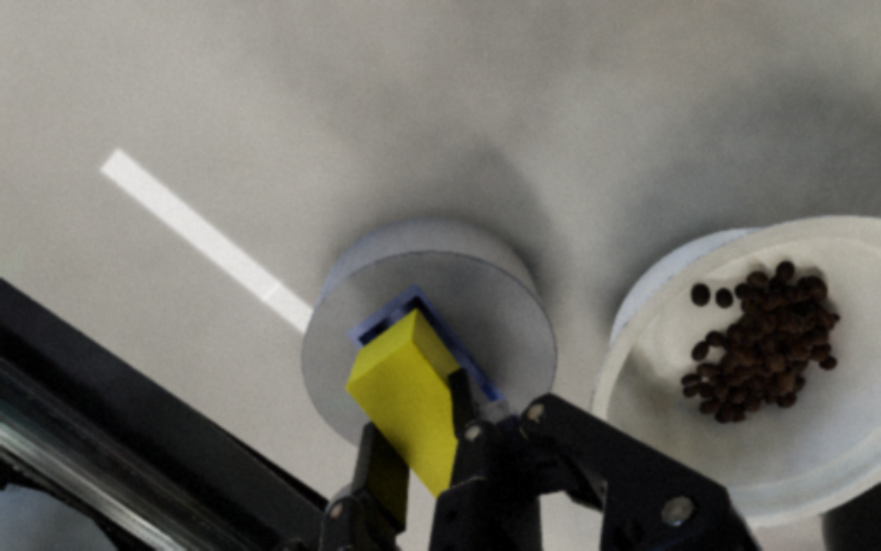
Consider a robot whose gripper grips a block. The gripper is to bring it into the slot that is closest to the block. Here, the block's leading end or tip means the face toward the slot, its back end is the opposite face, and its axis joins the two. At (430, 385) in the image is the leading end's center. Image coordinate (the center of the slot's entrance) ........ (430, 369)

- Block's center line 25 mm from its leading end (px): (429, 421)
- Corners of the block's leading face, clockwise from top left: (355, 346), (418, 307), (501, 422), (441, 455)
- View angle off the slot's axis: 35°
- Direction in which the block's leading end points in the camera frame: [-0.01, -0.31, 0.95]
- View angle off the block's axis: 30°
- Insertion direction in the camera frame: [-0.03, -0.42, 0.91]
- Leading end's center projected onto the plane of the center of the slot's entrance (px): (429, 369)
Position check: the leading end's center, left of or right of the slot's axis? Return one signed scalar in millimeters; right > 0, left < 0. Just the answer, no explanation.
0
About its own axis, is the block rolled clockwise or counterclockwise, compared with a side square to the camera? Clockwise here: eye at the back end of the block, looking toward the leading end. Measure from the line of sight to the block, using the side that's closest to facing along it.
Counterclockwise
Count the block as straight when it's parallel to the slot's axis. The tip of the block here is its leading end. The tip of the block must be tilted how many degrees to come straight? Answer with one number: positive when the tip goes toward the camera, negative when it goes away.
+7°
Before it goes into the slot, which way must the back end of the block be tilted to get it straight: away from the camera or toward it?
The back end must be tilted 7° away from the camera.
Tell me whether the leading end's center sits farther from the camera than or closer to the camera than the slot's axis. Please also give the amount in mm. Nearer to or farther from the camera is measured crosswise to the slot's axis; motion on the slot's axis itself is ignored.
0 mm
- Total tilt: 7°
